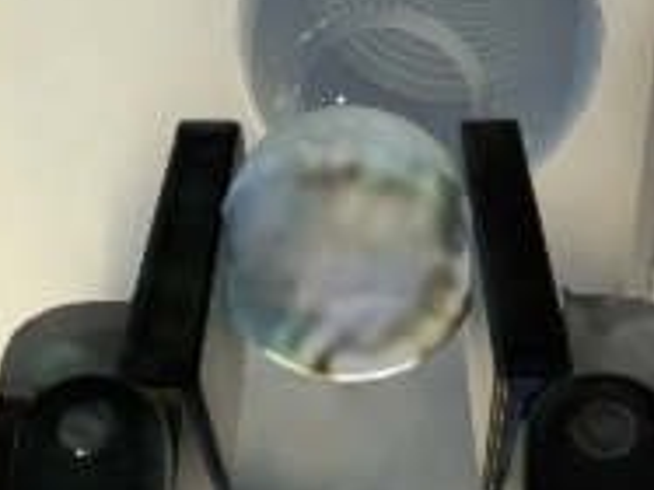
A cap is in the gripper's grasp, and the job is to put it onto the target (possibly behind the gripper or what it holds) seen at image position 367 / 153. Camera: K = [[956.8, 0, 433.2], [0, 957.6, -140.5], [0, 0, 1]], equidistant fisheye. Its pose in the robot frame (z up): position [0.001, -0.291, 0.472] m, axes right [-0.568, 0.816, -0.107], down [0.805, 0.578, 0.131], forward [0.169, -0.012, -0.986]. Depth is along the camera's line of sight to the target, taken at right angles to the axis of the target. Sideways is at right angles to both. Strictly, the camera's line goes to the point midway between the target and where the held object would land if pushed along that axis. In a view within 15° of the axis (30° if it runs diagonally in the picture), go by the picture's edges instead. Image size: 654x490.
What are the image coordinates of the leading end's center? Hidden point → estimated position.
x=348, y=221
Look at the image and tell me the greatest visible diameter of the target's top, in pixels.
194 px
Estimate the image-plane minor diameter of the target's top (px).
170 px
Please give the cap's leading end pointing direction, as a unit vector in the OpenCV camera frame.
[-0.07, 0.02, 1.00]
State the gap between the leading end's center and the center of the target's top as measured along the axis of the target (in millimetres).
13.4 mm
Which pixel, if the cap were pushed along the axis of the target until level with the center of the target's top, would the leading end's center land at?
x=369, y=170
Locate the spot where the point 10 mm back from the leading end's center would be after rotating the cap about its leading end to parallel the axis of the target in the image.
x=330, y=267
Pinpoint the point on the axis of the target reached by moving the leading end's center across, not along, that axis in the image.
x=347, y=203
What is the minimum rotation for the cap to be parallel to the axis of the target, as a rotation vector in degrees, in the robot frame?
[3, 13, 0]
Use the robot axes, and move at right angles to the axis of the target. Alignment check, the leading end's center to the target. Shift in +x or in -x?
-x
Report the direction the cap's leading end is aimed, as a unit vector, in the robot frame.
[0.22, -0.06, -0.97]
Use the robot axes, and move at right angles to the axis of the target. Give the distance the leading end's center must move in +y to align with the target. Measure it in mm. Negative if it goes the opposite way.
-1.4
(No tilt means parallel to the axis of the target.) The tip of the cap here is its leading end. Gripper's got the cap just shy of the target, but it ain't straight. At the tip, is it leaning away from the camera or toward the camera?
Away
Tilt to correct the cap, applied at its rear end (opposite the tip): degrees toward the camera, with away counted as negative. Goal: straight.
-12°
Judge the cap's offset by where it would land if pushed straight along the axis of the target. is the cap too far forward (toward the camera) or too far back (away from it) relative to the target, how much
too far back, 2.1 mm
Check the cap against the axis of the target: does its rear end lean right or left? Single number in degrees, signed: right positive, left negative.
6
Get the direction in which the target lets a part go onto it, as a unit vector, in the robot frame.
[0.00, 0.00, -1.00]
